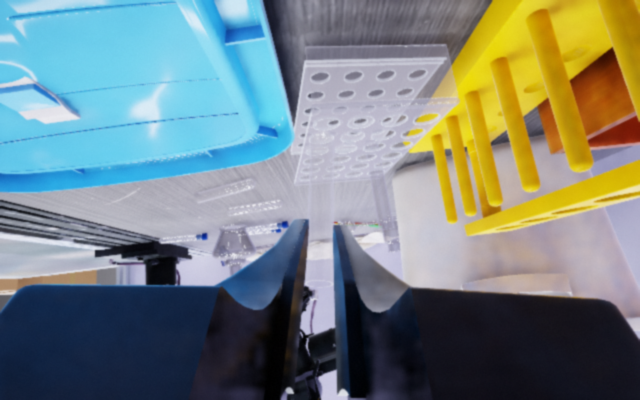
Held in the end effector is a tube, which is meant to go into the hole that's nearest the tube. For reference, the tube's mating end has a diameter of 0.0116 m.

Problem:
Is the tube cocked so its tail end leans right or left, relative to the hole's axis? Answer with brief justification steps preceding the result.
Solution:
Leading end at [322, 132]
50 mm back along its center line: [320, 221]
If it were straight, that would be at [335, 228]
The difference has a component of 13.0 px left
At about 2.14 px/mm, that's 13.0 / 2.14 = 6.1 mm
Its tail end leans asin(6.1 / 50) = 7° that way, so its leading end points right
Answer: left
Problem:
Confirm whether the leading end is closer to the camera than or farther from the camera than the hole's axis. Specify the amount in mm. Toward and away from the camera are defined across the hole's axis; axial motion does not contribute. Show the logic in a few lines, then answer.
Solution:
Leading end at [322, 132], hole at [326, 124]
Gap along the axis ≈ 4.5 mm
Pushed straight in, it lands at [321, 124]
Its miss has a component of 0.7 px closer to the camera
Scale that way ≈ 0.82 px/mm
Offset = 0.7 / 0.82 = 0.9 mm
Answer: 0.9 mm closer
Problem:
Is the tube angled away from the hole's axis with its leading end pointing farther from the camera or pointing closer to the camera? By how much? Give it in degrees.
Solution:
16° farther
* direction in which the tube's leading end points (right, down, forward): [0.02, -0.88, 0.47]
